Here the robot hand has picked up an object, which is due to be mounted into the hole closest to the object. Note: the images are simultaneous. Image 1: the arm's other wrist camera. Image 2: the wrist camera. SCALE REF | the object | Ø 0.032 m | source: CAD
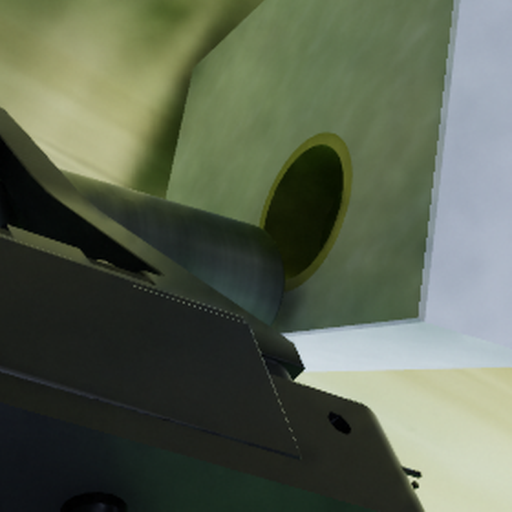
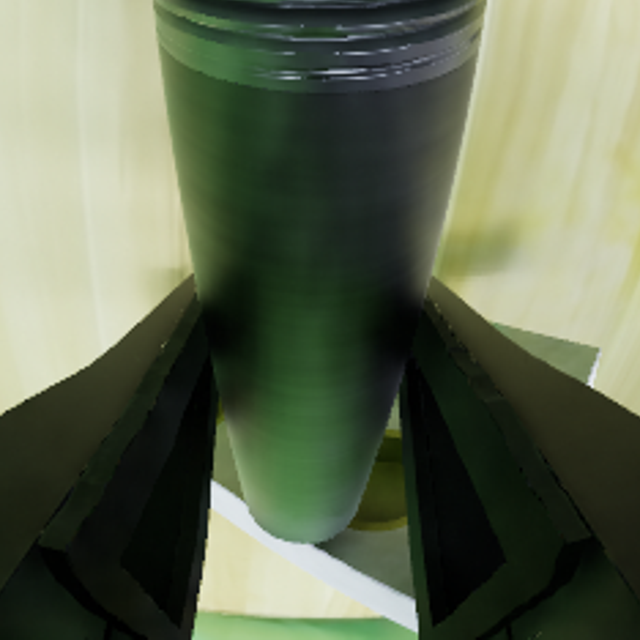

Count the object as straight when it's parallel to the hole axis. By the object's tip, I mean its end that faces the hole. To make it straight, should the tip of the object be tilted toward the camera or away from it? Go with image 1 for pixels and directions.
The tip should be tilted 17° toward the camera.
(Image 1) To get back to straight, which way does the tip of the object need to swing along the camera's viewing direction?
Toward the camera
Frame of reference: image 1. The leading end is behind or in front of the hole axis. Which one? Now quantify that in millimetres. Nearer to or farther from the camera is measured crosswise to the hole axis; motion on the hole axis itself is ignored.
Behind, 5.7 mm
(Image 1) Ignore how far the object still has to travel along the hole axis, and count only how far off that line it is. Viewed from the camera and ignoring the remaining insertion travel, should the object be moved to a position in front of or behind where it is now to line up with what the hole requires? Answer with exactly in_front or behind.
in_front
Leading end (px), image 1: (235,288)
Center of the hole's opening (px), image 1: (299,211)
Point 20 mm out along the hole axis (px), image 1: (217,186)
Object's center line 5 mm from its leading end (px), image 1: (218,284)
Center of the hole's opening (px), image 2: (378,477)
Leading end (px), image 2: (302,492)
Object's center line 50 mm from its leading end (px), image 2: (306,420)
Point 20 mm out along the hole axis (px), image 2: (375,438)
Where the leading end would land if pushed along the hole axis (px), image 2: (305,503)
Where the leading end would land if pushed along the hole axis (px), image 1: (260,295)
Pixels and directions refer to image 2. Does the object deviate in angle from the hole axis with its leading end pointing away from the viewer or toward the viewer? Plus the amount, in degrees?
Away, 16°
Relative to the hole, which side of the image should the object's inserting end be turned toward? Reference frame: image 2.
Right
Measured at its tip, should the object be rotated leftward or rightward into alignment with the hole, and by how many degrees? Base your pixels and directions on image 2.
Rightward, 7°
